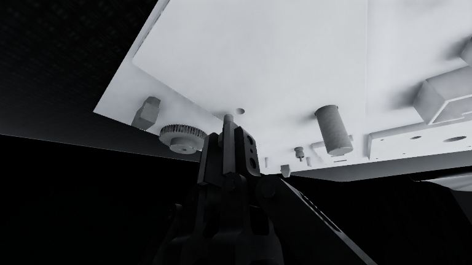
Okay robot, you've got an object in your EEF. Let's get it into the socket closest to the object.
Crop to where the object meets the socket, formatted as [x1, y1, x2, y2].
[170, 50, 270, 150]
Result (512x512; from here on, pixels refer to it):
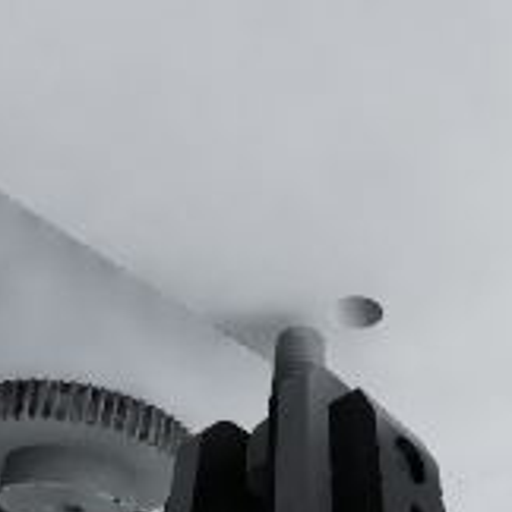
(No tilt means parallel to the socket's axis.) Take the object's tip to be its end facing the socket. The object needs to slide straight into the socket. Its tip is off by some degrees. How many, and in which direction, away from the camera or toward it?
11 degrees, away from the camera.
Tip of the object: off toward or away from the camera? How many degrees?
Away, 11°
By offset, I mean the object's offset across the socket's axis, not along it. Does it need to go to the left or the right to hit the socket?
right
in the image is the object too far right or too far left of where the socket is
too far left
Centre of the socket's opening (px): [355, 313]
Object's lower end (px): [301, 343]
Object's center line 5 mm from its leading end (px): [299, 365]
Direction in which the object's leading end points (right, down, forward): [0.03, -0.78, 0.63]
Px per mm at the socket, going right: 6.1
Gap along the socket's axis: 5.5 mm
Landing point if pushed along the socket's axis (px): [302, 316]
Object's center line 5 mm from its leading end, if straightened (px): [299, 369]
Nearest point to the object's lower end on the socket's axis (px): [355, 341]
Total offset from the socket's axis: 8.8 mm
